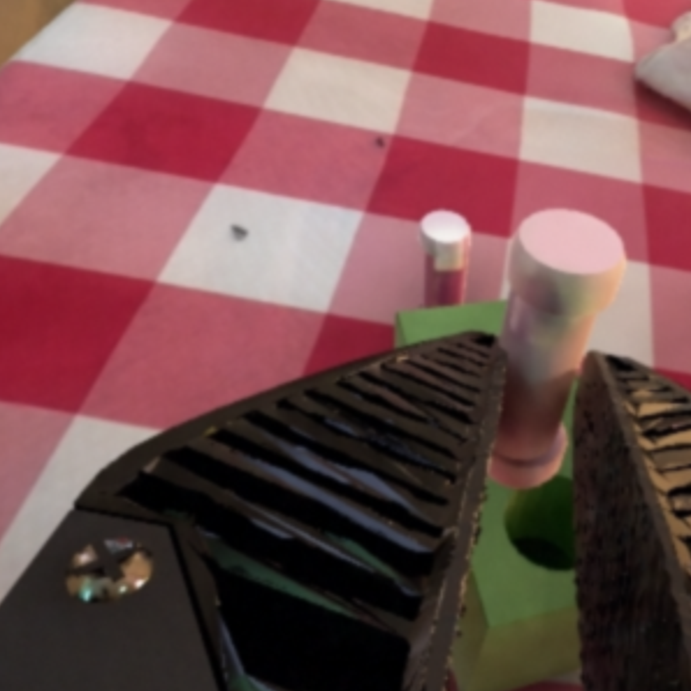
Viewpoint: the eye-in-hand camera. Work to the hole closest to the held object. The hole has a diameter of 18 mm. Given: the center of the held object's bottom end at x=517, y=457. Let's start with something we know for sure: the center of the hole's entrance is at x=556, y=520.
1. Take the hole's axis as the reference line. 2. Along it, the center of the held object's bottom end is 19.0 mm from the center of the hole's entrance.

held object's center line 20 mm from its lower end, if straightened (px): x=542, y=370
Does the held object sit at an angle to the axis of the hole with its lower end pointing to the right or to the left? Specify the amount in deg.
1.1° right
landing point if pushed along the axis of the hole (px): x=500, y=518
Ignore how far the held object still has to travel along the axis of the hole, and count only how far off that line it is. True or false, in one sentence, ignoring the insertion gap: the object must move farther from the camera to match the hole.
True, it must move farther from the camera.
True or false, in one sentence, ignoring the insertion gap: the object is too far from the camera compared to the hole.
False, it is not too far from the camera.
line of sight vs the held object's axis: 37.3°
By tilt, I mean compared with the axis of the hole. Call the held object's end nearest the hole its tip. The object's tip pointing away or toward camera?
toward
